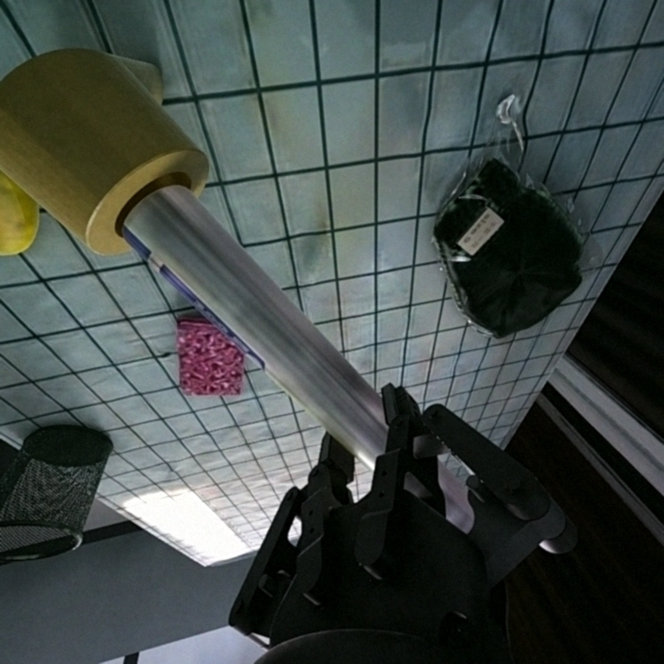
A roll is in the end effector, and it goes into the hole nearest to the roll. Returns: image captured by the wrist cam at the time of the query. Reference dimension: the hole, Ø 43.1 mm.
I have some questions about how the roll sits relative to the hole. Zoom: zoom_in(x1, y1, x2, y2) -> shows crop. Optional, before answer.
zoom_in(30, 140, 340, 450)
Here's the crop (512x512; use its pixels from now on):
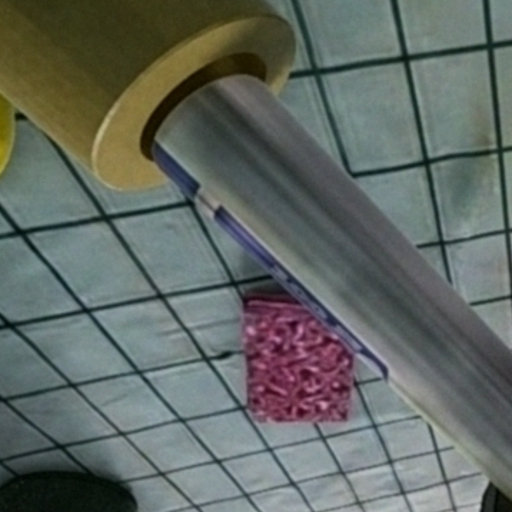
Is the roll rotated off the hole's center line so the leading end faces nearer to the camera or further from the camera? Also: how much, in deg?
0 deg
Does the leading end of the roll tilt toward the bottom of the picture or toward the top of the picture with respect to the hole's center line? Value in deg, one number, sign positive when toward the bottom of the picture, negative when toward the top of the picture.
-1
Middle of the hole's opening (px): (207, 110)
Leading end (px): (205, 117)
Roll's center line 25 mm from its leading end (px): (272, 185)
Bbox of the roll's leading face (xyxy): [147, 70, 255, 161]
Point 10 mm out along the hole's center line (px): (235, 137)
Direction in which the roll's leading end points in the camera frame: [-0.65, -0.71, -0.26]
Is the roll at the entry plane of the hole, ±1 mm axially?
Yes
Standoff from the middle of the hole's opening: 1 mm
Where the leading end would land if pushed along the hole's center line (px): (202, 115)
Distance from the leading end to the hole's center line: 2 mm
